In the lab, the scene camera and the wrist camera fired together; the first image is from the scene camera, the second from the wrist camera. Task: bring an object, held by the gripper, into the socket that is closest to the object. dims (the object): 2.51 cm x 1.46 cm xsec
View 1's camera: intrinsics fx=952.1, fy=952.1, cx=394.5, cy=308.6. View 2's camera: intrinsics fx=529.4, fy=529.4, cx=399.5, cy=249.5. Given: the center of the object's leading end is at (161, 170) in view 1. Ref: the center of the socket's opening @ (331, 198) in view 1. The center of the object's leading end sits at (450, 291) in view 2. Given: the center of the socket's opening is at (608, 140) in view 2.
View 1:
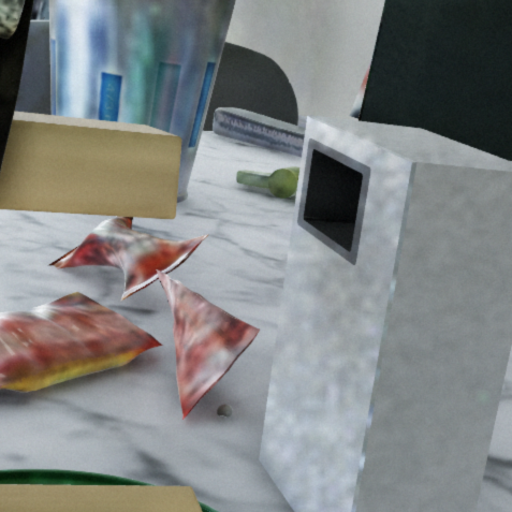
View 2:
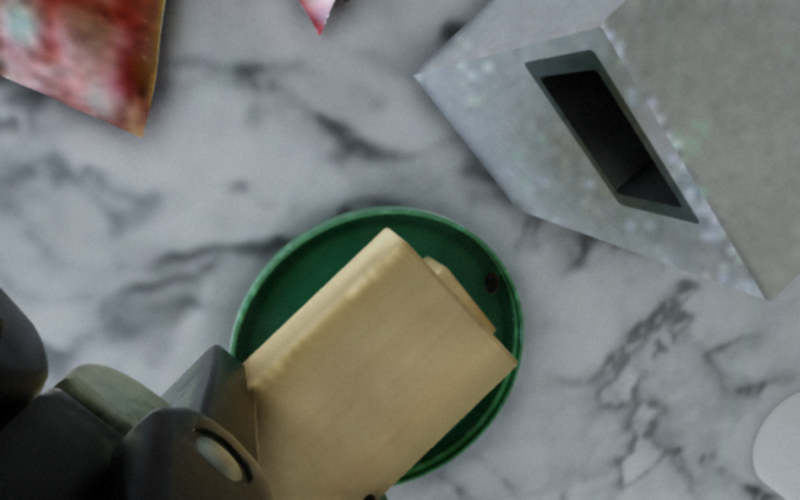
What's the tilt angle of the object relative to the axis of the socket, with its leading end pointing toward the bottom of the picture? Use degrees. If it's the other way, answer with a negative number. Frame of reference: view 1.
-0.1
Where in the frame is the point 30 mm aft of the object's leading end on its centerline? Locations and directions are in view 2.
(305, 430)
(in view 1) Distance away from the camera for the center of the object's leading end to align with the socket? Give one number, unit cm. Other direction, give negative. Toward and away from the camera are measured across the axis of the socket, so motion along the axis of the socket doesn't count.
0.0
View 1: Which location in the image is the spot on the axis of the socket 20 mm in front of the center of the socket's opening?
(236, 190)
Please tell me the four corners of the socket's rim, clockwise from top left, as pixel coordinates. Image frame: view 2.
(538, 77), (596, 69), (683, 208), (617, 193)
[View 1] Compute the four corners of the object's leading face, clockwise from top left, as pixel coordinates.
(148, 125), (183, 136), (176, 220), (143, 199)
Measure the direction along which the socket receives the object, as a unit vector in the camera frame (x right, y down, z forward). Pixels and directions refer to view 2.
[0.73, -0.68, 0.02]
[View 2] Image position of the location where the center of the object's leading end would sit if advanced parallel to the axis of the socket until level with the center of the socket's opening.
(616, 136)
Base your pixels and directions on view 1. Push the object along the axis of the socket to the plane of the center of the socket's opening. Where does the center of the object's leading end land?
(331, 184)
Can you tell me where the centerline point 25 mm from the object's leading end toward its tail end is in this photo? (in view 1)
(18, 158)
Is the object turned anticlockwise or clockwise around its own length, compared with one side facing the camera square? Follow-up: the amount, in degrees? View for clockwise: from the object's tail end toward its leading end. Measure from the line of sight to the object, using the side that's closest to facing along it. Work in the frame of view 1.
clockwise, 5.8°
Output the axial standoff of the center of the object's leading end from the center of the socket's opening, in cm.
3.4 cm
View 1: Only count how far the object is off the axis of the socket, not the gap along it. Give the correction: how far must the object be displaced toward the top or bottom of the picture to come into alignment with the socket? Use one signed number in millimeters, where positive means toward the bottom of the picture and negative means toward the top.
+3 mm
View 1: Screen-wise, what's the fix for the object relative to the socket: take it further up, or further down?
Take it further down on the screen.
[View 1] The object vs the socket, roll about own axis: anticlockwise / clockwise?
anticlockwise
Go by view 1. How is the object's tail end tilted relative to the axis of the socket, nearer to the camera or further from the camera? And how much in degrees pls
nearer, 0.6°
